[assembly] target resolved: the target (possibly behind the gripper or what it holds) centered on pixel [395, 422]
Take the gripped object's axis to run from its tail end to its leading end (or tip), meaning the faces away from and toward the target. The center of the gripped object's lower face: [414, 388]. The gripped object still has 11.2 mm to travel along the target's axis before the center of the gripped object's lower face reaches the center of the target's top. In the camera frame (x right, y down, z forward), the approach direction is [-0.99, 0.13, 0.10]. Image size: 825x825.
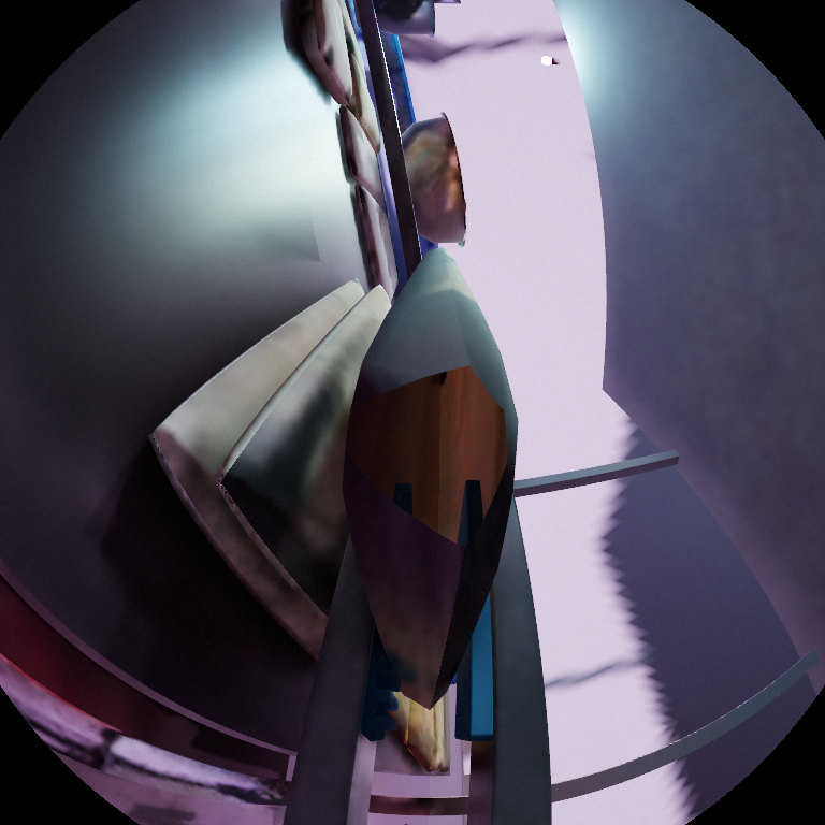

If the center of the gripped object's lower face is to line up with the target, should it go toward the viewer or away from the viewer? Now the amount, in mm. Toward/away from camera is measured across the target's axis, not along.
Hard to tell from this view: probably between 13 mm away and 25 mm away. I'd look again from closer, or from another side.

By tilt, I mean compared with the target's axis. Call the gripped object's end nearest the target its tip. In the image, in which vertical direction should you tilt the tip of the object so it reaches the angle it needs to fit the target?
Down

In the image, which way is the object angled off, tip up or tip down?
Tip up

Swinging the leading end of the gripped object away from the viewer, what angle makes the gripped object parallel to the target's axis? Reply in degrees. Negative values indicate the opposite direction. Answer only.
1

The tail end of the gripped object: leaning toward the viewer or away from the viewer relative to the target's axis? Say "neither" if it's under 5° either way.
neither

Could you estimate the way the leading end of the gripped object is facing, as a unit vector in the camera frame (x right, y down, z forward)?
[-1.00, -0.02, 0.07]

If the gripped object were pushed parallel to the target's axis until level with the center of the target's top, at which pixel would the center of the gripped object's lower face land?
[382, 392]
